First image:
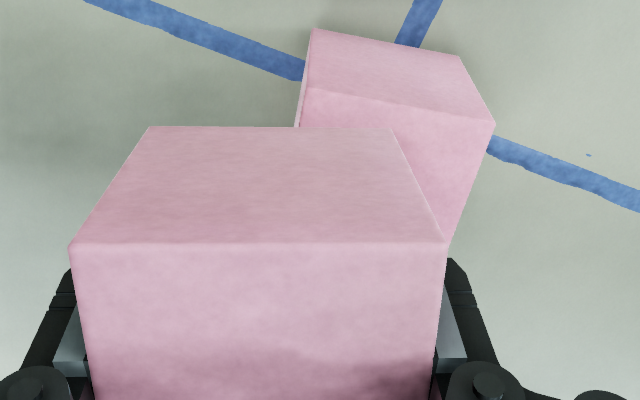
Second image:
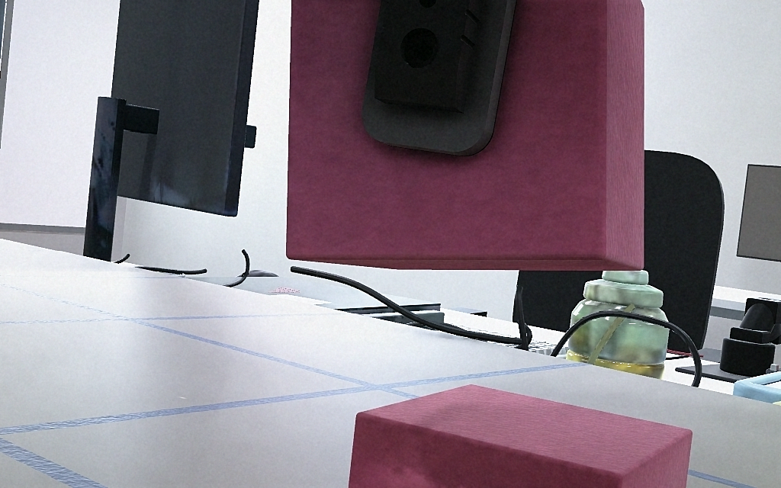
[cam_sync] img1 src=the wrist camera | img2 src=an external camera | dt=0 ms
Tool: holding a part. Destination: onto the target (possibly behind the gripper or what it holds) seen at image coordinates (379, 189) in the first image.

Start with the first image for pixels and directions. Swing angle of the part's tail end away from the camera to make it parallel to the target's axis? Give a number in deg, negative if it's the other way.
7

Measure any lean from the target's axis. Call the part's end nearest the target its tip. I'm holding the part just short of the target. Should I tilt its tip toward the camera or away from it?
Toward the camera.

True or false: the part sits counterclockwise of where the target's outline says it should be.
True.

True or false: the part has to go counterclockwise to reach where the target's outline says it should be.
False.

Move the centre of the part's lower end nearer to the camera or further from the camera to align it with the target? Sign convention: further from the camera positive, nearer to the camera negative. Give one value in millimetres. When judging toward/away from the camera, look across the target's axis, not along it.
8.9

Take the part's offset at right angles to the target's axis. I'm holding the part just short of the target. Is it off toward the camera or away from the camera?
It's off toward the camera.
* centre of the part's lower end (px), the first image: (272, 230)
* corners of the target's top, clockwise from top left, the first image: (305, 86), (498, 122), (439, 274), (274, 247)
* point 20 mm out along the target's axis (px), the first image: (383, 225)
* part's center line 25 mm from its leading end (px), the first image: (269, 283)
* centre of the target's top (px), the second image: (532, 420)
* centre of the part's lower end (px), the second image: (480, 265)
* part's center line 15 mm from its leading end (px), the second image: (481, 190)
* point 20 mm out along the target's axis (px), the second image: (542, 333)
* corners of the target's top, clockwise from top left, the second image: (352, 411), (469, 382), (695, 429), (623, 475)
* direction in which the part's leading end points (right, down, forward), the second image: [-0.02, 1.00, -0.05]
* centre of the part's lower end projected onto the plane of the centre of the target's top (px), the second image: (460, 440)
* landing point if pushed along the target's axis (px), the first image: (282, 165)

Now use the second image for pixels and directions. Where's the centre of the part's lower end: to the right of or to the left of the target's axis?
left

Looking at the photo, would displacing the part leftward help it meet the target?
No

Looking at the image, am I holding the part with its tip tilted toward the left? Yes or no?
No
